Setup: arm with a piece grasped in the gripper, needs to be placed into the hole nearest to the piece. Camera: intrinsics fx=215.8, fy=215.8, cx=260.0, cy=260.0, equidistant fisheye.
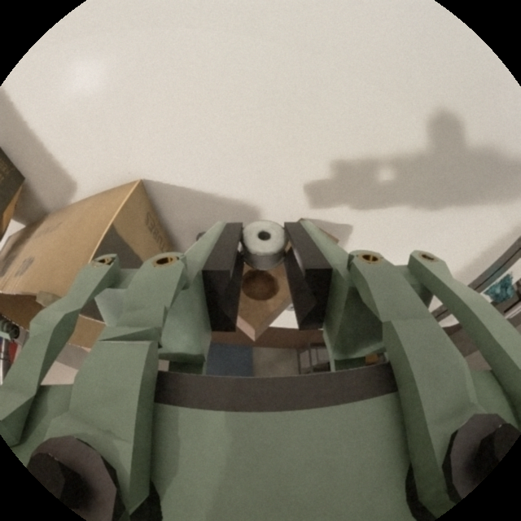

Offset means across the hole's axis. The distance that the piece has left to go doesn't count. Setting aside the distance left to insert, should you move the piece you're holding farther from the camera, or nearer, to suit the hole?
Farther
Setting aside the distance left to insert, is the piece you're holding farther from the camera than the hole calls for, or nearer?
Nearer
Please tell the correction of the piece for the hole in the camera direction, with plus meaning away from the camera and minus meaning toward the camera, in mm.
+2.9 mm
